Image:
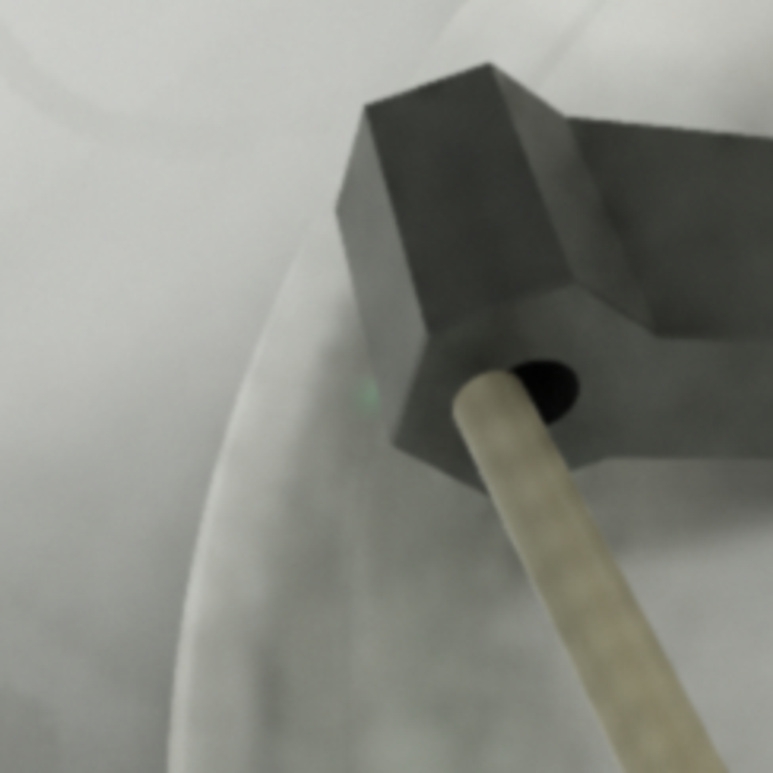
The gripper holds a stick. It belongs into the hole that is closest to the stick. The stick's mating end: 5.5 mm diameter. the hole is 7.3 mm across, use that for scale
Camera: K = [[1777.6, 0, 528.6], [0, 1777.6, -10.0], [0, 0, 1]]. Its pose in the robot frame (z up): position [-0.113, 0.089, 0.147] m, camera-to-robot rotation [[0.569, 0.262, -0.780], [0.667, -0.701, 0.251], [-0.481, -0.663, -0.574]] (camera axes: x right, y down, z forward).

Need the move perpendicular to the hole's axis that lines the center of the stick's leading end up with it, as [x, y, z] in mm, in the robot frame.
[0.8, 1.7, -4.9]

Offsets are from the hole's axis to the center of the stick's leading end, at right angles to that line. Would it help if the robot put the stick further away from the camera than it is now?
Yes

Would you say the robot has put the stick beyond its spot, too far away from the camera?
No

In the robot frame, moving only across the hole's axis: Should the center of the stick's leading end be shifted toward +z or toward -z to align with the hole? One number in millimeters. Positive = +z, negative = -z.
-4.9

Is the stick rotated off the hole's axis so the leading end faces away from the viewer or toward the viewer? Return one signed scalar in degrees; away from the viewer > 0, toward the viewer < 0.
2.2

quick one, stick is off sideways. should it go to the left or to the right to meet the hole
to the right

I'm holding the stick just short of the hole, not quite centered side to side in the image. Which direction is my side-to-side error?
Leftward.

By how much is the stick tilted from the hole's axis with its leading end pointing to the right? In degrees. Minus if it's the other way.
-6.9

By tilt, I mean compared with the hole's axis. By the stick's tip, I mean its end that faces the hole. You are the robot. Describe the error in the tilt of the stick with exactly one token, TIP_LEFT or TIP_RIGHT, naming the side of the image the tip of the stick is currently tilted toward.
TIP_LEFT

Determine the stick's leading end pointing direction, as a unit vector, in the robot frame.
[-0.95, 0.30, 0.00]

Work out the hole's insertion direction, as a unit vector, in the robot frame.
[-0.91, 0.42, 0.00]
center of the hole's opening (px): x=532, y=395
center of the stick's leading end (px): x=486, y=396
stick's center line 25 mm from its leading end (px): x=616, y=658
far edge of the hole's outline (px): x=542, y=427
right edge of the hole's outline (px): x=578, y=380
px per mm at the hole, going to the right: 13.2
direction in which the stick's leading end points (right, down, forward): [-0.34, -0.46, 0.82]
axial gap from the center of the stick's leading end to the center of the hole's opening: 2.4 mm
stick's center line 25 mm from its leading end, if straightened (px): x=574, y=685
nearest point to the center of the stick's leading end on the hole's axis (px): x=540, y=418
